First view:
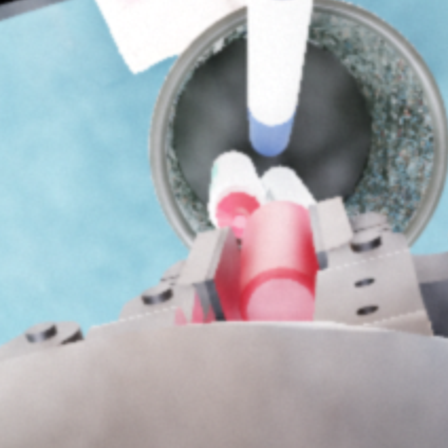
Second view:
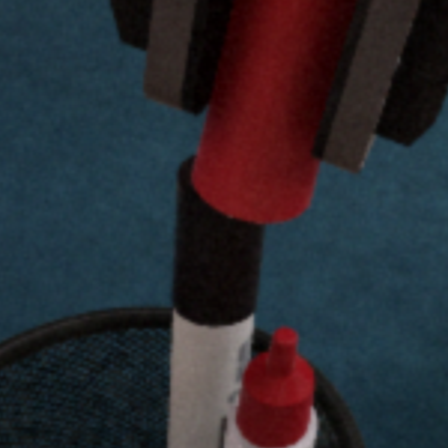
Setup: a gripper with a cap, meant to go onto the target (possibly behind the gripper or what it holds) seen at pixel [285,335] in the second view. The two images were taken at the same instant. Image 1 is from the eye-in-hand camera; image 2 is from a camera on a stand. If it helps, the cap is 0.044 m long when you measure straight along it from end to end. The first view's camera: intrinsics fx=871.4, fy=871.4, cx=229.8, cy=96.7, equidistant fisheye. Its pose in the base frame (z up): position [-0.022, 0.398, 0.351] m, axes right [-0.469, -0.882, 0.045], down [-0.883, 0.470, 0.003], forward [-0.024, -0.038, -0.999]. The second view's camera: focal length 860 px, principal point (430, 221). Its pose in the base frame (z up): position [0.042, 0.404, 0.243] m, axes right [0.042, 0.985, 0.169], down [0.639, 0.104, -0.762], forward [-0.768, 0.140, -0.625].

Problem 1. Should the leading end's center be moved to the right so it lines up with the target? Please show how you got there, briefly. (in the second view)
Leading end at (252, 186), target at (285, 335)
Gap along the axis ≈ 27.6 mm
Pushed straight on, it lands at (246, 315)
Its miss has a component of 40.4 px to the left
Scale that way ≈ 6.11 px/mm
Offset = 40.4 / 6.11 = 6.6 mm
=> Yes

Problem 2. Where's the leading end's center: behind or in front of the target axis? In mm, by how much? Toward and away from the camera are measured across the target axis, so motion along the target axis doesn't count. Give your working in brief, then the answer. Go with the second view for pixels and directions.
Leading end at (252, 186), target at (285, 335)
Gap along the axis ≈ 27.6 mm
Pushed straight on, it lands at (246, 315)
Its miss has a component of 17.2 px away from the viewer
Scale that way ≈ 4.43 px/mm
Offset = 17.2 / 4.43 = 3.9 mm
=> Behind, 3.9 mm

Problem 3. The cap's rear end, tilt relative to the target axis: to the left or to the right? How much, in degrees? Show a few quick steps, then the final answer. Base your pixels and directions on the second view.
Leading end at (252, 186)
20 mm back along its center line: (281, 68)
If it were straight, that would be at (258, 67)
The difference has a component of 22.8 px to the right
At about 7.63 px/mm, that's 22.8 / 7.63 = 3.0 mm
Its rear end leans asin(3.0 / 20) = 9° that way, so its leading end points to the left
=> Right, 9°
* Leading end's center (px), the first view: (282, 238)
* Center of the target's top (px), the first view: (240, 221)
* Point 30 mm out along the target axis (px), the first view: (247, 241)
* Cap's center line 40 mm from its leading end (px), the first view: (281, 302)
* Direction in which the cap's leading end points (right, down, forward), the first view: [0.06, -0.12, 0.99]
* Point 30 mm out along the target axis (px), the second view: (298, 193)
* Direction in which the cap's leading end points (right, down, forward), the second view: [-0.31, 0.77, 0.56]
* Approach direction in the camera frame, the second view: [-0.17, 0.76, 0.63]
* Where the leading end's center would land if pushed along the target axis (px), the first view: (270, 220)
